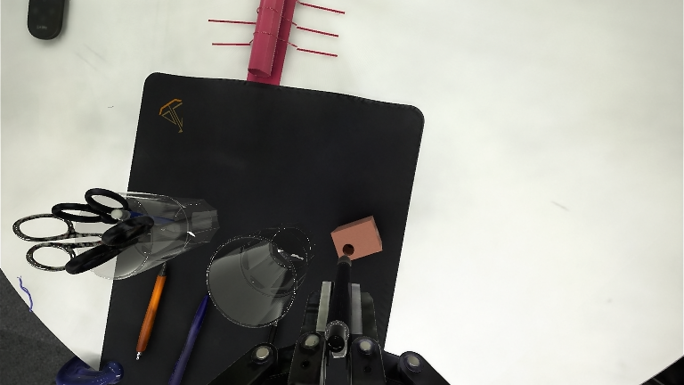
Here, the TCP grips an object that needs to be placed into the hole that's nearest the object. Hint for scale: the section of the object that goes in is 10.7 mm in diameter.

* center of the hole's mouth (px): [348, 249]
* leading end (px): [345, 256]
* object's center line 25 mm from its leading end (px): [344, 264]
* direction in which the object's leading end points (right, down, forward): [0.04, -0.02, 1.00]
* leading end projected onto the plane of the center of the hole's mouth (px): [350, 245]
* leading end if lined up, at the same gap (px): [342, 261]
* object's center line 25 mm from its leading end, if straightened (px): [341, 263]

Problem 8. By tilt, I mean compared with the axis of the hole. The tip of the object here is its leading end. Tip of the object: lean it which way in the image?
Right

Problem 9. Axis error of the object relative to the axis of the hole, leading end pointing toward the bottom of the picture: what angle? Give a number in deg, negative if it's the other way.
-1

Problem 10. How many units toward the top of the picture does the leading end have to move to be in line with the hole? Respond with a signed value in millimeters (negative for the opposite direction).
-4.1

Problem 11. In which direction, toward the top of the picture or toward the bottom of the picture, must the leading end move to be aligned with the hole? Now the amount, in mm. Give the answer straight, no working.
4.1 mm down
